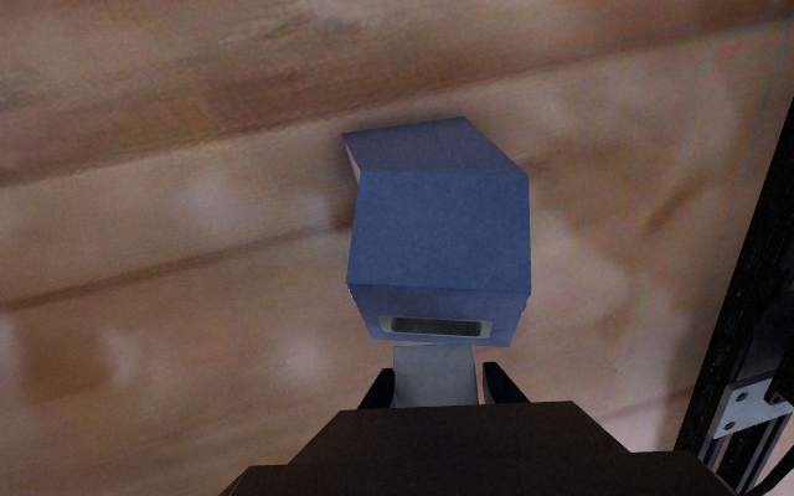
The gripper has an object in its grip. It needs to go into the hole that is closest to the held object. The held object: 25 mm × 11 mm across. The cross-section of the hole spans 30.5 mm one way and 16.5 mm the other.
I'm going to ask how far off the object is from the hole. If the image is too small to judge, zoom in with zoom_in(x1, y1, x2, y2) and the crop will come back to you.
zoom_in(370, 290, 540, 460)
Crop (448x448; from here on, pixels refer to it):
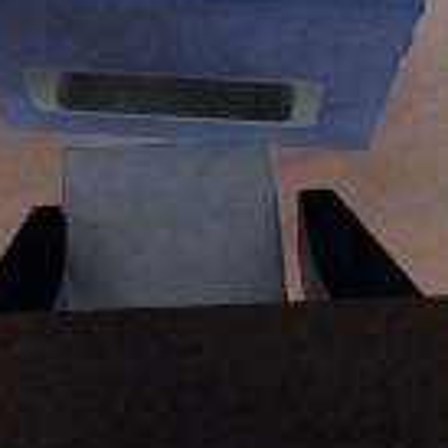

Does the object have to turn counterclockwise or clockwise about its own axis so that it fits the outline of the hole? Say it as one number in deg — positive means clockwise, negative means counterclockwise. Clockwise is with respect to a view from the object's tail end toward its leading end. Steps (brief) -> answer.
Across its leading end, its midline runs from (63, 155) to (270, 144)
Matched to the hole, that would run from (63, 155) to (270, 144)
So it's rolled about 0°
Final answer: 0

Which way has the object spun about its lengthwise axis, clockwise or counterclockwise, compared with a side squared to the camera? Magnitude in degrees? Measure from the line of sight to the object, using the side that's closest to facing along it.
counterclockwise, 1°

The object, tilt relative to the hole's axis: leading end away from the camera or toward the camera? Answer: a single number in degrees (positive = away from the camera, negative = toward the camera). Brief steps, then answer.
If it were straight, the object would be seen about 75° from end-on
It's seen about 77° from end-on
Its tail end leans 77 - 75 = 2° away from the camera, so its leading end points toward the camera
Final answer: -2

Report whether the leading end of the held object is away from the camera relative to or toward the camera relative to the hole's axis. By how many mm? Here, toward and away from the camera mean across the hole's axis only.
toward, 5.1 mm

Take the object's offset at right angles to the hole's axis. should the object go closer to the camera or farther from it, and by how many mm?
farther from the camera, 5.1 mm

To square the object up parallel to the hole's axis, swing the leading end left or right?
right

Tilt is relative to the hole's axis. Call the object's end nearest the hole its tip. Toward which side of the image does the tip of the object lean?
Left
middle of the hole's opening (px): (172, 97)
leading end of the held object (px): (166, 149)
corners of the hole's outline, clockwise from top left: (45, 70), (297, 84), (290, 123), (58, 109)
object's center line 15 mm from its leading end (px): (174, 277)
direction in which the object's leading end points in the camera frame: [-0.03, -0.91, 0.41]
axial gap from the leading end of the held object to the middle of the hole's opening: 8.1 mm
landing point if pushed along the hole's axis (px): (170, 85)
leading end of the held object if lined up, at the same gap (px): (168, 160)
